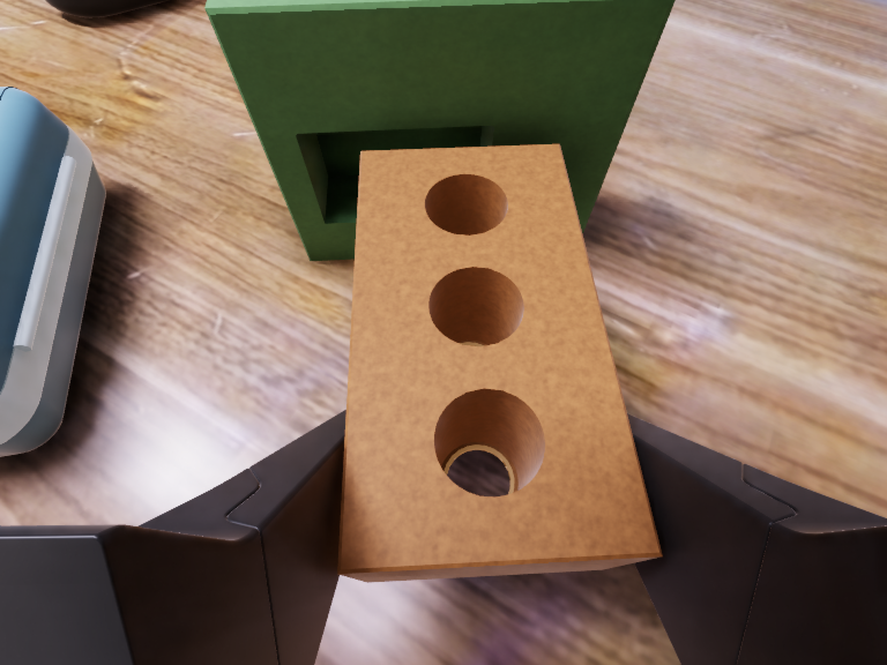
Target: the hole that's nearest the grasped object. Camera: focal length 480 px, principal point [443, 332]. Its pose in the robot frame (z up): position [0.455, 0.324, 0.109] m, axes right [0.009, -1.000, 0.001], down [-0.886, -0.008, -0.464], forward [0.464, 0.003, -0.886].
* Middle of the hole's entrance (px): [400, 179]
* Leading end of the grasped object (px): [459, 195]
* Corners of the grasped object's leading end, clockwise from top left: [360, 149], [560, 142], [538, 231], [376, 238]
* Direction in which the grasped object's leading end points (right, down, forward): [-0.05, -0.87, 0.49]
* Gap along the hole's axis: 11 mm
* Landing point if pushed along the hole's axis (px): [456, 168]

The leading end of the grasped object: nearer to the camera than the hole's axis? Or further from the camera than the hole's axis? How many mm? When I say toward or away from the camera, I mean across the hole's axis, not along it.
Nearer, 3 mm

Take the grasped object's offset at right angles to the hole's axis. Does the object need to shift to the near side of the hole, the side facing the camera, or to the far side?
far

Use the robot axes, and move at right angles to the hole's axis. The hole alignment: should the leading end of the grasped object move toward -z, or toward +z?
-z

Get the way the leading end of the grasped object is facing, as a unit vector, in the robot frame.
[1.00, 0.06, -0.03]

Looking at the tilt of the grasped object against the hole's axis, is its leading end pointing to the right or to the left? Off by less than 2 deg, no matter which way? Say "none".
none

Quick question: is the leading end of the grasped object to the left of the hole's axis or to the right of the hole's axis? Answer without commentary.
Right

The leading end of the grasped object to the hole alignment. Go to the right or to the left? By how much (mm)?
Left, 17 mm

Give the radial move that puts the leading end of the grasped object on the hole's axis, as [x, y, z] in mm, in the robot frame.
[-1.2, 16.9, -3.5]

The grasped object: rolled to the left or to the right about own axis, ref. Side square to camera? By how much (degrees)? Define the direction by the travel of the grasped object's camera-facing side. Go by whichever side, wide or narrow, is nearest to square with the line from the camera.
Right, 5.2 deg

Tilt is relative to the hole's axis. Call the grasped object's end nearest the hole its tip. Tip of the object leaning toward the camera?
No

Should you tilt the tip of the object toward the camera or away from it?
toward

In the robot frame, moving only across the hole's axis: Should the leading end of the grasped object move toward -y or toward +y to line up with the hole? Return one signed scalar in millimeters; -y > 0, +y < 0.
-17
